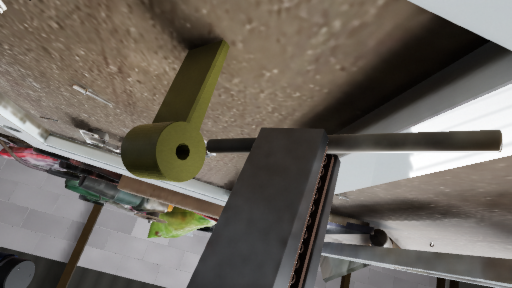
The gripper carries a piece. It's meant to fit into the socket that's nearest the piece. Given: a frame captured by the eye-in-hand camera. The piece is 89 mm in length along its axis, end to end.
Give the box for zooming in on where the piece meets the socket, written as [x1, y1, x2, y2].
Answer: [150, 80, 270, 200]
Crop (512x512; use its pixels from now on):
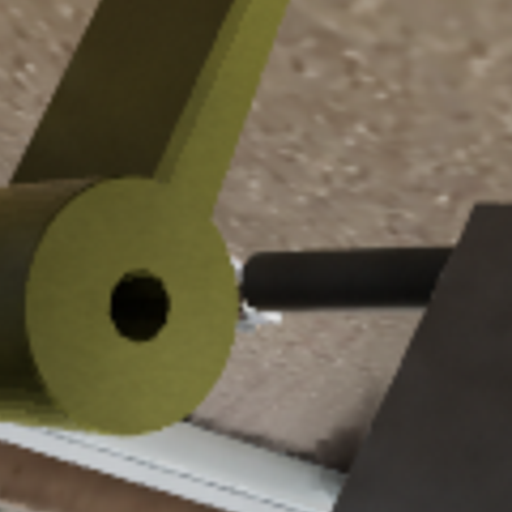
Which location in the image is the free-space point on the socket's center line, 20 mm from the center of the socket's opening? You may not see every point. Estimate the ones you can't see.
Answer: (281, 308)
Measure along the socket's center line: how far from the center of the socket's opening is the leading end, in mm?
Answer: 14.1 mm
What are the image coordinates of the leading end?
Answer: (257, 282)
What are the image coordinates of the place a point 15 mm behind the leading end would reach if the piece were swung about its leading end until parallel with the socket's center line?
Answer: (377, 281)
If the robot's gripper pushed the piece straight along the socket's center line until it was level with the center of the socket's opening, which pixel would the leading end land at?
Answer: (161, 282)
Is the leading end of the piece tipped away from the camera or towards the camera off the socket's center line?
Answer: Towards
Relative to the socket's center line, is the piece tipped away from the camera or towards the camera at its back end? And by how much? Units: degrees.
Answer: Away, 8 degrees
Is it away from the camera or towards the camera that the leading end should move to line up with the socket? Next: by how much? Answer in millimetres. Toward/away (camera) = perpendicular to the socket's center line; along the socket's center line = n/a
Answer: Towards, 2.5 mm
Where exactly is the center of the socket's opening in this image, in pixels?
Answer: (140, 306)
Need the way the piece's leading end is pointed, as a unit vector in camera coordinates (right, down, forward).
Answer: [-0.85, 0.02, 0.52]
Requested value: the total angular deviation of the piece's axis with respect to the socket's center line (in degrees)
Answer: 8 degrees
